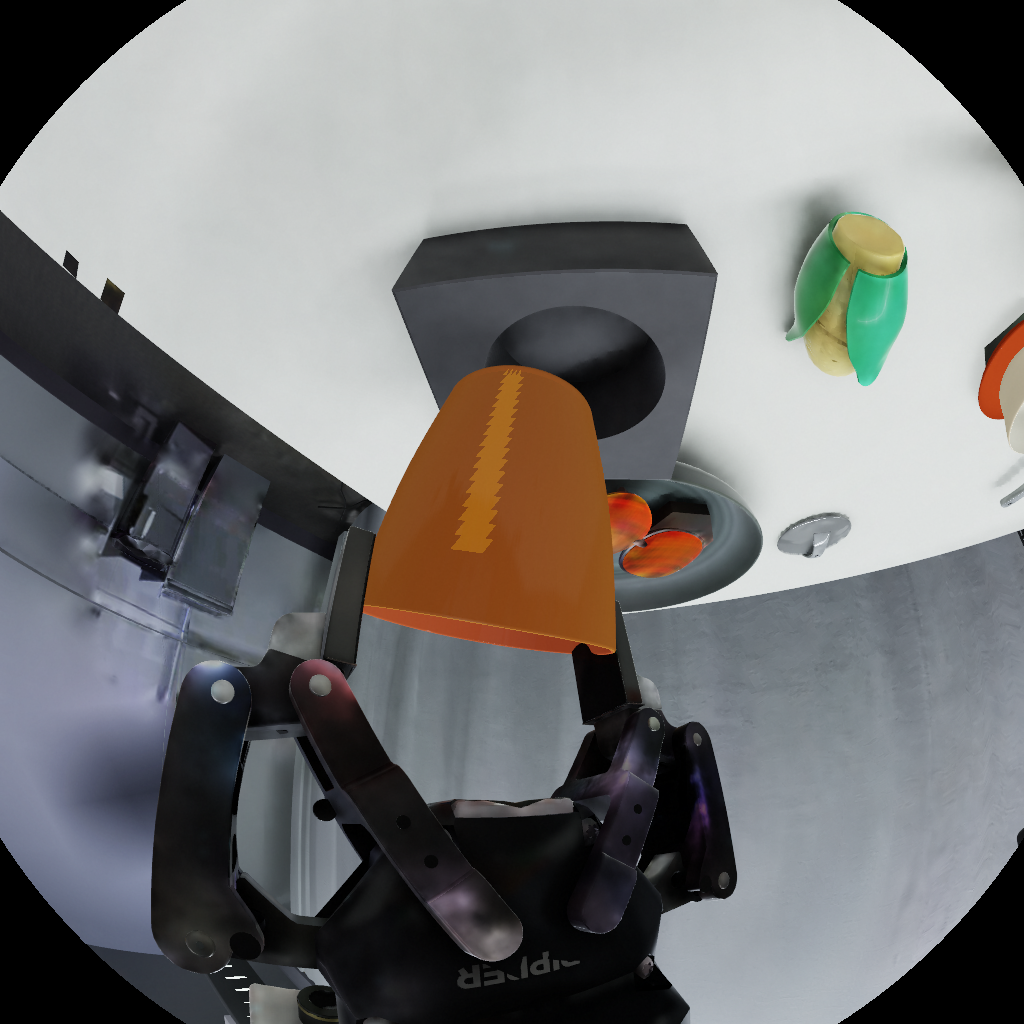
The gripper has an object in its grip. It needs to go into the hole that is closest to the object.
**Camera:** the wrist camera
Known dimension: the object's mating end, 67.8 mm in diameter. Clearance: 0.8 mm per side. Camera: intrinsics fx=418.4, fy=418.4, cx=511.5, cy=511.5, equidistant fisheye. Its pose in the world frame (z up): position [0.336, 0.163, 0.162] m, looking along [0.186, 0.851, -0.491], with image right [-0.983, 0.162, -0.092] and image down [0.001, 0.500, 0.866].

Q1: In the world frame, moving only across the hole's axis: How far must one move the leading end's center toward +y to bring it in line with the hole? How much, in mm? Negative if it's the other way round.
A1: 0.4
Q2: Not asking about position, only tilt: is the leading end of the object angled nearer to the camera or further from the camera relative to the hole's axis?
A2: nearer
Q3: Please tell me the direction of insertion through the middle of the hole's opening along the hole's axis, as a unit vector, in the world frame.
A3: [0.00, 0.00, -1.00]
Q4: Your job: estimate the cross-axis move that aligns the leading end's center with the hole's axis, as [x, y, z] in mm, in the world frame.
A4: [-19.4, 0.4, 0.0]
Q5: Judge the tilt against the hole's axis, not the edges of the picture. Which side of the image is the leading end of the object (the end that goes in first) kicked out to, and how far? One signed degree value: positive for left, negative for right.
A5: -4°
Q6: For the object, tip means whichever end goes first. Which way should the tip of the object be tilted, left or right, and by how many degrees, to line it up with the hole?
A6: Left, 4 degrees
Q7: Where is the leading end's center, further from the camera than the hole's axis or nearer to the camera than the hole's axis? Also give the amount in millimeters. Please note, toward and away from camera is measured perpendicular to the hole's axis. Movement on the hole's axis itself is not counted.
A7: further, 2.2 mm
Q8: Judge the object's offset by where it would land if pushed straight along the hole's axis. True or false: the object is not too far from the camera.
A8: False
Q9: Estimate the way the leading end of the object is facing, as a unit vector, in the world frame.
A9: [-0.08, -0.13, -0.99]
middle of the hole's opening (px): (574, 383)
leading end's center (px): (520, 410)
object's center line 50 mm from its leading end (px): (497, 543)
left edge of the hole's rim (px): (483, 379)
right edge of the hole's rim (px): (663, 391)
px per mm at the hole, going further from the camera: 1.9
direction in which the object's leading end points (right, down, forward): [0.15, -0.92, 0.36]
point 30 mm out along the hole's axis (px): (574, 444)
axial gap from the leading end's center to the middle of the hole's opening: 13.9 mm
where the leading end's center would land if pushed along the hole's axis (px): (523, 384)
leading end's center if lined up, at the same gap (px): (574, 409)
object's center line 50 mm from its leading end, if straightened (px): (507, 535)
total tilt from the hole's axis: 9°
